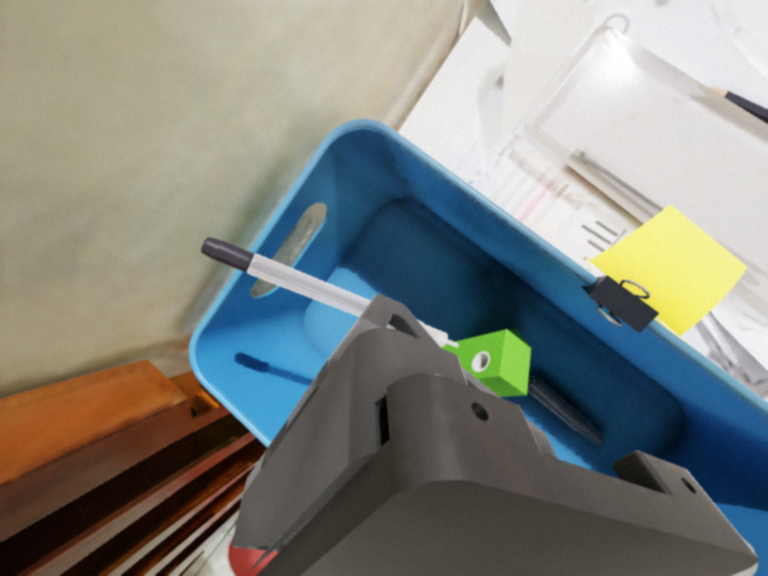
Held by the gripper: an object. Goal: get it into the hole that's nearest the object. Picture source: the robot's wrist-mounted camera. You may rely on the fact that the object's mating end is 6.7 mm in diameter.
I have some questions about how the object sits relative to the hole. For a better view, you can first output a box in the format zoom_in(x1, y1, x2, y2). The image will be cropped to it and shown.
zoom_in(420, 310, 520, 410)
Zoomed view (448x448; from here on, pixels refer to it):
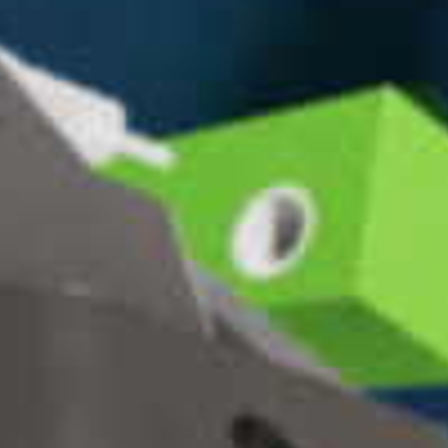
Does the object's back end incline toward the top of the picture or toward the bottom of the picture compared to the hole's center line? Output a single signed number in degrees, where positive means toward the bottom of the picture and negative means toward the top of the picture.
11
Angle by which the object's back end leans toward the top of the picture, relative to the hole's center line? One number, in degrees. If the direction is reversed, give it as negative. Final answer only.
-11
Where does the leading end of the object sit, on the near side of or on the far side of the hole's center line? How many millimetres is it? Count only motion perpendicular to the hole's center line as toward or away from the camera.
near side, 2.5 mm
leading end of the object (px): [170, 160]
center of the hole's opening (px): [271, 231]
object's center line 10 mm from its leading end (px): [95, 130]
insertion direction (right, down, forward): [0.76, 0.55, 0.35]
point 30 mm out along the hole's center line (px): [82, 96]
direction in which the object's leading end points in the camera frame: [0.86, 0.37, 0.35]
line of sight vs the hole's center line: 50 degrees
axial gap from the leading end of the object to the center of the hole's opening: 18.2 mm
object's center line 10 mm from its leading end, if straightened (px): [104, 113]
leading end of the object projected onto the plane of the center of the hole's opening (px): [284, 240]
